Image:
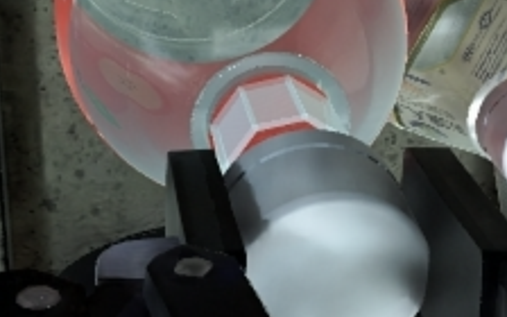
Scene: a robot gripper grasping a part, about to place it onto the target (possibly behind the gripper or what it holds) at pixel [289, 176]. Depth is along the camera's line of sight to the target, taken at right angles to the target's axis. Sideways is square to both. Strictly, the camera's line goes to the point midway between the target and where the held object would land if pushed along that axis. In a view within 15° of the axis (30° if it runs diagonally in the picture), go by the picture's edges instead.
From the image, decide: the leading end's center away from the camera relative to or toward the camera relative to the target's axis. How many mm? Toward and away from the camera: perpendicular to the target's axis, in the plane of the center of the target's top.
Toward, 5.8 mm
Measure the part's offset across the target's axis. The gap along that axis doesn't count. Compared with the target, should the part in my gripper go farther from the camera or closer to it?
It should go farther from the camera.
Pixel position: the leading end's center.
(303, 211)
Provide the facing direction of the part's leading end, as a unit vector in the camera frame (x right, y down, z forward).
[-0.04, -0.40, 0.92]
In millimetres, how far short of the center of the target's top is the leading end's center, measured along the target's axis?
21.4 mm
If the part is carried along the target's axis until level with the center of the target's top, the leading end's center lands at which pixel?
(279, 150)
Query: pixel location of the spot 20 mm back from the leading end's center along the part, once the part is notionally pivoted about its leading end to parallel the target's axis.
(331, 283)
